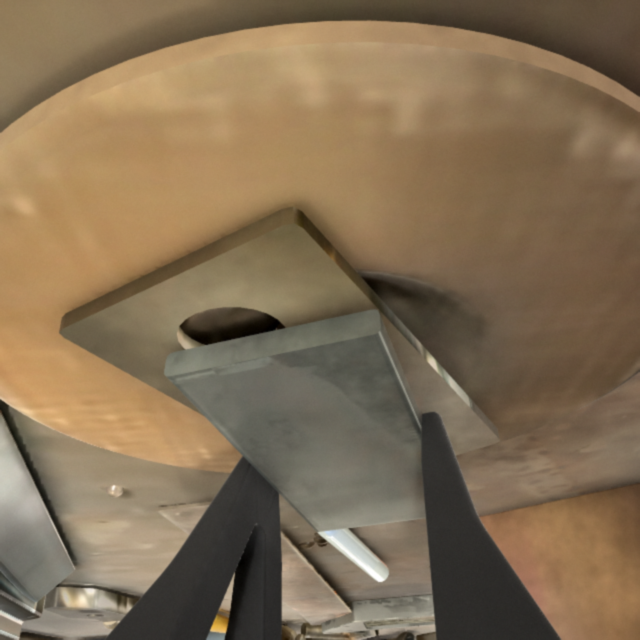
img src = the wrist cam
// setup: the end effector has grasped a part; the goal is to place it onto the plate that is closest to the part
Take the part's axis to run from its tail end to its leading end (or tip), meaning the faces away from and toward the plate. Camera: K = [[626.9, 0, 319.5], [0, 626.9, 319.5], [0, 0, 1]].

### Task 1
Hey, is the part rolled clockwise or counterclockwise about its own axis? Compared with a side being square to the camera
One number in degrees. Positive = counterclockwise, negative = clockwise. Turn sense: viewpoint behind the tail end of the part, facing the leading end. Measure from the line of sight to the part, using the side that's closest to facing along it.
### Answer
16

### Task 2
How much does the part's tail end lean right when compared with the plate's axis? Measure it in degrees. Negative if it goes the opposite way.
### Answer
-2

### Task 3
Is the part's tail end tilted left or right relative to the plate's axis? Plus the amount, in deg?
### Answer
left, 2°

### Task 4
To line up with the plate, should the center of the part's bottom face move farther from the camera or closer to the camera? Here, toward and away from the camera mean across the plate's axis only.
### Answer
closer

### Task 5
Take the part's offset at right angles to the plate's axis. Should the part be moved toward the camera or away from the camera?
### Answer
toward the camera

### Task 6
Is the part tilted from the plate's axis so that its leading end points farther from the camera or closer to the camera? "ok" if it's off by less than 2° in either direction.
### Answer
farther

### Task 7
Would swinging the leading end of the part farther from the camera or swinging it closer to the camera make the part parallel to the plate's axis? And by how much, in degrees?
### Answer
closer, 6°
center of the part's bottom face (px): (338, 437)
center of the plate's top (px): (325, 406)
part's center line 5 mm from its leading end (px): (339, 459)
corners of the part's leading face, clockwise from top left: (167, 353), (379, 307), (455, 494), (314, 514)
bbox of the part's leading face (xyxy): [167, 307, 455, 514]
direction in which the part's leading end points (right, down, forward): [-0.01, -0.79, 0.62]
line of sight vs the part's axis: 63°
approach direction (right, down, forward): [-0.06, -0.85, 0.53]
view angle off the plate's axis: 66°
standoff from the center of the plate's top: 5.9 mm
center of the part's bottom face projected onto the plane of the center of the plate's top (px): (336, 412)
